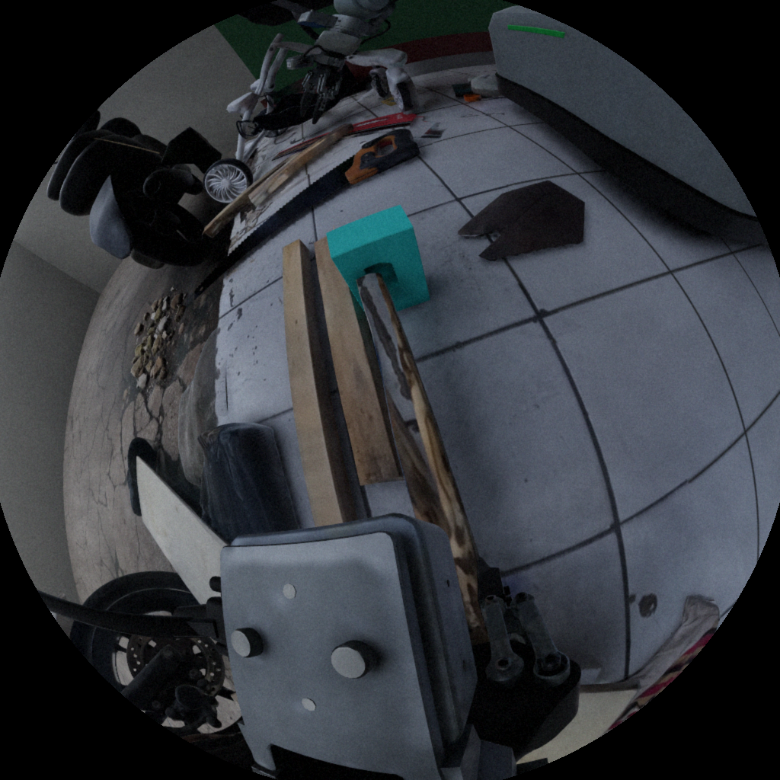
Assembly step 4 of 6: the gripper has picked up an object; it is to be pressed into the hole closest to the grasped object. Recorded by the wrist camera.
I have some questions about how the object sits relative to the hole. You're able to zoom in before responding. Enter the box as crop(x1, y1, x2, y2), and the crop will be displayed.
crop(230, 190, 470, 430)
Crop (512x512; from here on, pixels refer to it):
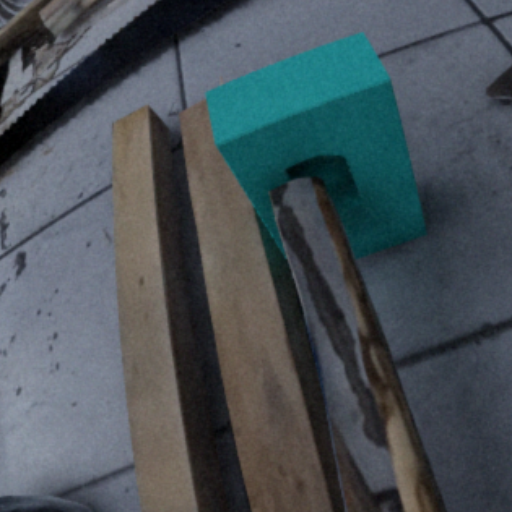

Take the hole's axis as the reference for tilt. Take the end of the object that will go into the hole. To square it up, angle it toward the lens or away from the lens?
Away from the lens

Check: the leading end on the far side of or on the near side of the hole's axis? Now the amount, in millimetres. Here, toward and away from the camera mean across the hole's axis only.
0 mm

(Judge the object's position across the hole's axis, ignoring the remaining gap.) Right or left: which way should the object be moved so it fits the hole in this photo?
right
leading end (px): (304, 204)
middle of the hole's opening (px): (324, 188)
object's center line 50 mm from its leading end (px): (338, 310)
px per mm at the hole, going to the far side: 1.7
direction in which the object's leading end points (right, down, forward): [-0.27, -0.91, 0.31]
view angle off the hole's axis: 47°
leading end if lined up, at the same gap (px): (327, 196)
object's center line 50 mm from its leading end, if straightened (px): (336, 307)
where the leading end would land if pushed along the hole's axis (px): (301, 196)
